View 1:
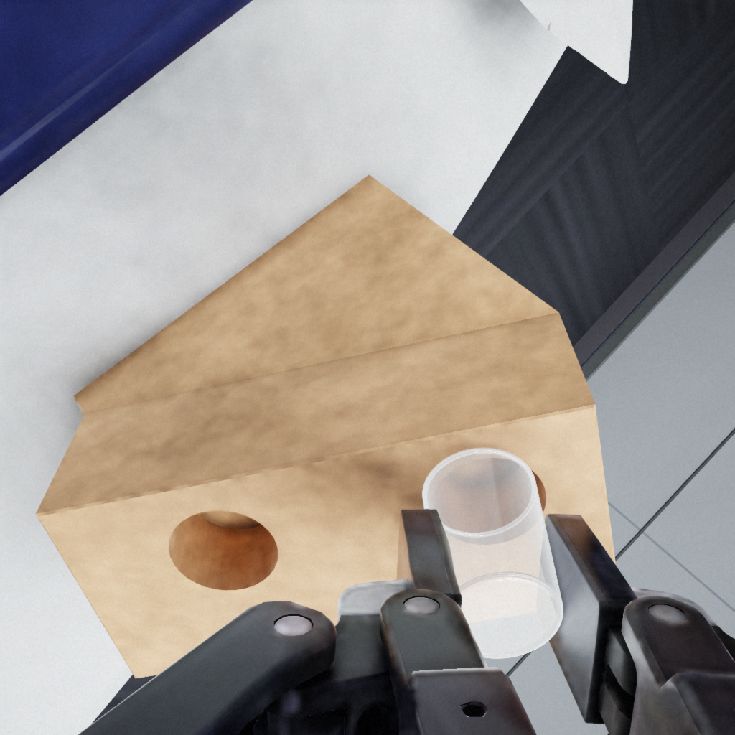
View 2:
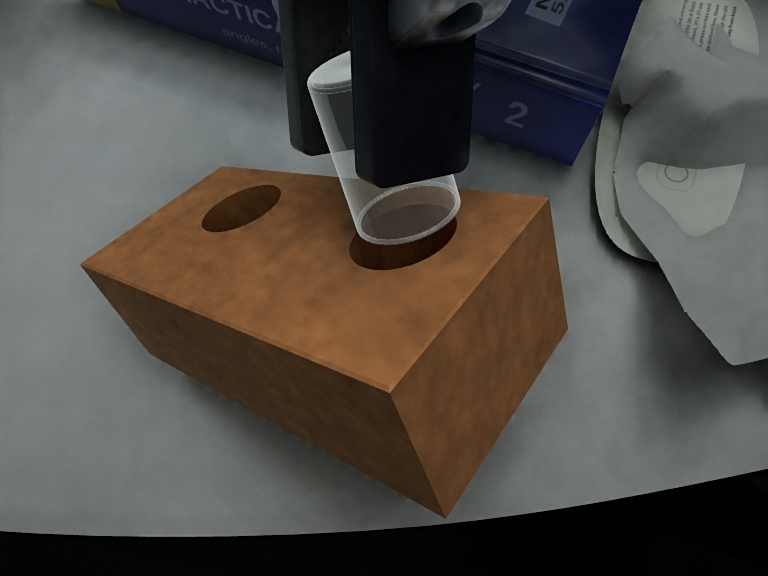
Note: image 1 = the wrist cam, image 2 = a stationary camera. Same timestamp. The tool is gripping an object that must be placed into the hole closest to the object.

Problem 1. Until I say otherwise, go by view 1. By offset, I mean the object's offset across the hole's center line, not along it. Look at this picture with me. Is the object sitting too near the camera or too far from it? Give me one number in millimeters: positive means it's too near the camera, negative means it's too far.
+5.1 mm
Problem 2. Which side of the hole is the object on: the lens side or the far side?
the lens side
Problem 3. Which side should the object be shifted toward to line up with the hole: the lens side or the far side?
the far side
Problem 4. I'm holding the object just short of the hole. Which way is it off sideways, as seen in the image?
Left.
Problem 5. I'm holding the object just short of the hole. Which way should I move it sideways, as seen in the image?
Right.
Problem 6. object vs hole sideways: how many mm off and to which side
1.6 mm, left
